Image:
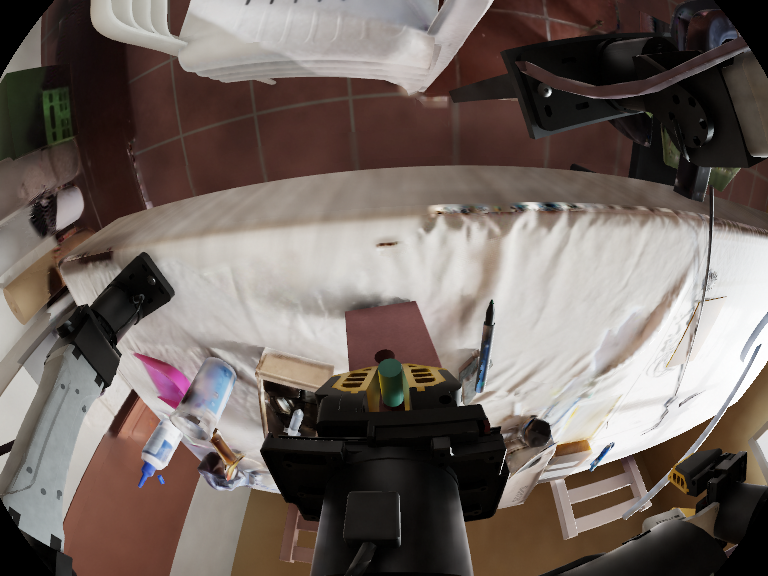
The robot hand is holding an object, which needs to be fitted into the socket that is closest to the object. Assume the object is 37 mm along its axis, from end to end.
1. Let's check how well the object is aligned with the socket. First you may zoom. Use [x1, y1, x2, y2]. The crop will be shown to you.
[340, 320, 440, 420]
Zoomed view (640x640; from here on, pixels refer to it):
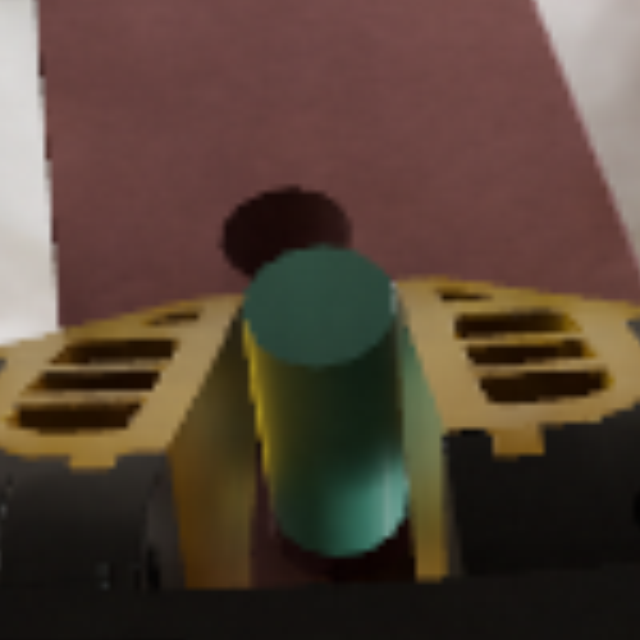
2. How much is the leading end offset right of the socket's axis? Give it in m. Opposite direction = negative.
0.000
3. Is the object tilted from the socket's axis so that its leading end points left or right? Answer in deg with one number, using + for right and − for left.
0
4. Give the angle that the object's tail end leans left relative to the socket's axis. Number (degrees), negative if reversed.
0
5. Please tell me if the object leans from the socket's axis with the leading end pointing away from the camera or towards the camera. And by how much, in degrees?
4° away
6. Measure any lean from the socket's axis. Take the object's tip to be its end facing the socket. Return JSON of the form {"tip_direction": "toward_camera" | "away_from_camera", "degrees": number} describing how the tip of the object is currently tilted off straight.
{"tip_direction": "away_from_camera", "degrees": 4}
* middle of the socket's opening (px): (345, 518)
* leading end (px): (339, 499)
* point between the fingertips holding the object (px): (328, 344)
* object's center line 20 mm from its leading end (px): (329, 401)
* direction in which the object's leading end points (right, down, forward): [0.07, 0.79, 0.61]
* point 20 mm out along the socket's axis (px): (334, 411)
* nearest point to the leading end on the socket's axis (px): (343, 497)
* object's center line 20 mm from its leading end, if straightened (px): (327, 390)
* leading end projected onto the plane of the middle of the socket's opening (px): (341, 520)
